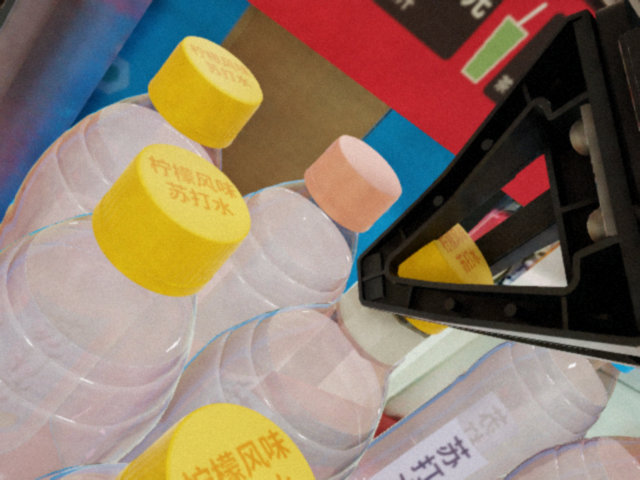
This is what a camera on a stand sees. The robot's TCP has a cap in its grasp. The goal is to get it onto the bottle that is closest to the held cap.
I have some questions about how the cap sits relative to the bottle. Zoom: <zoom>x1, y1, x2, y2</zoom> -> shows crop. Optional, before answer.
<zoom>330, 210, 510, 390</zoom>
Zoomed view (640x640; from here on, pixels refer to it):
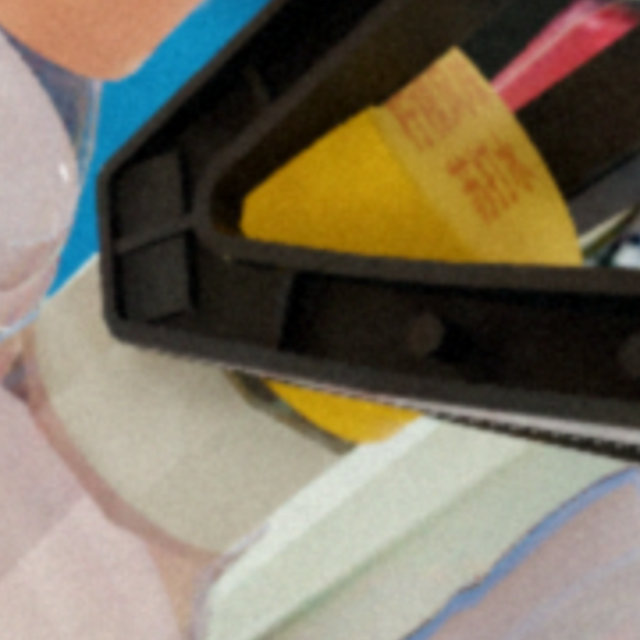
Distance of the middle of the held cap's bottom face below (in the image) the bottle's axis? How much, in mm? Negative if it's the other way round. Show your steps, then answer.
Leading end at [278, 271], bottle at [268, 320]
Gap along the axis ≈ 2.3 mm
Pushed straight on, it lands at [258, 288]
Its miss has a component of 29.9 px toward the top of the picture
Scale that way ≈ 12.71 px/mm
Offset = 29.9 / 12.71 = 2.4 mm
Answer: -2.4
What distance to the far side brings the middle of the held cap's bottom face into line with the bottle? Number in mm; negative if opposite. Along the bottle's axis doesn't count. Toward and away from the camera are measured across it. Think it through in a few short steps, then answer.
Leading end at [278, 271], bottle at [268, 320]
Gap along the axis ≈ 2.3 mm
Pushed straight on, it lands at [258, 288]
Its miss has a component of 13.7 px to the far side
Scale that way ≈ 5.26 px/mm
Offset = 13.7 / 5.26 = 2.6 mm
Answer: -2.6
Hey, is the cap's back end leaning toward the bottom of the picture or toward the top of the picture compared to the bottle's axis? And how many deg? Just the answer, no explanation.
down, 6 degrees
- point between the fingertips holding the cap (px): [254, 275]
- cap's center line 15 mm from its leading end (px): [427, 168]
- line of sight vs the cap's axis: 67 degrees
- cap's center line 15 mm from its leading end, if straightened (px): [414, 153]
